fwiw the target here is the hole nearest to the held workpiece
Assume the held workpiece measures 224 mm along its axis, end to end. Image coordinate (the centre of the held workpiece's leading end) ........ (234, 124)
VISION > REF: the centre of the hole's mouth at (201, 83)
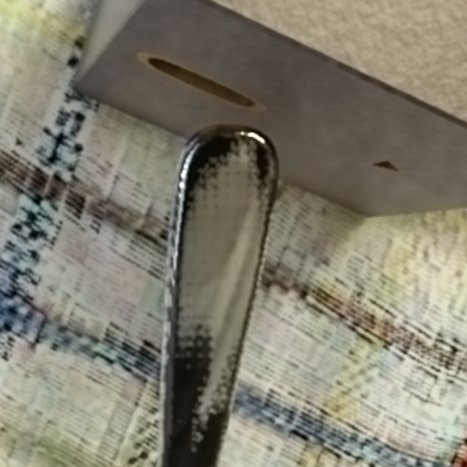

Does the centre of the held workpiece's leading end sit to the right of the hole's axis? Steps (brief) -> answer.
Leading end at (234, 124), hole at (201, 83)
Gap along the axis ≈ 4.0 mm
Pushed straight in, it lands at (243, 100)
Its miss has a component of 45.0 px to the right
Scale that way ≈ 5.77 px/mm
Offset = 45.0 / 5.77 = 7.8 mm
So: yes

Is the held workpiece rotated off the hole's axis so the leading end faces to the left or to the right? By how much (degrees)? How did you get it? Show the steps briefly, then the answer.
Leading end at (234, 124)
50 mm back along its center line: (197, 401)
If it were straight, that would be at (133, 393)
The difference has a component of 64.9 px to the right
At about 5.13 px/mm, that's 64.9 / 5.13 = 12.7 mm
Its back end leans asin(12.7 / 50) = 15° that way, so its leading end points to the left
So: 15 degrees left

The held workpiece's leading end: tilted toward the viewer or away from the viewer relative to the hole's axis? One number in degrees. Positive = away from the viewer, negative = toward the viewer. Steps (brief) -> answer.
If it were straight, the held workpiece would be seen about 75° from end-on
It's seen about 85° from end-on
Its back end leans 85 - 75 = 10° away from the viewer, so its leading end points toward the viewer
So: -10

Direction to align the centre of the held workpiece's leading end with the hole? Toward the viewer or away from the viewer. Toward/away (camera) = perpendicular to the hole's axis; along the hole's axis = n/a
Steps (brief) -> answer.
Leading end at (234, 124), hole at (201, 83)
Gap along the axis ≈ 4.0 mm
Pushed straight in, it lands at (243, 100)
Its miss has a component of 2.8 px away from the viewer
Scale that way ≈ 1.9 px/mm
Offset = 2.8 / 1.9 = 1.5 mm
So: toward
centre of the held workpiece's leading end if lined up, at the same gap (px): (193, 107)
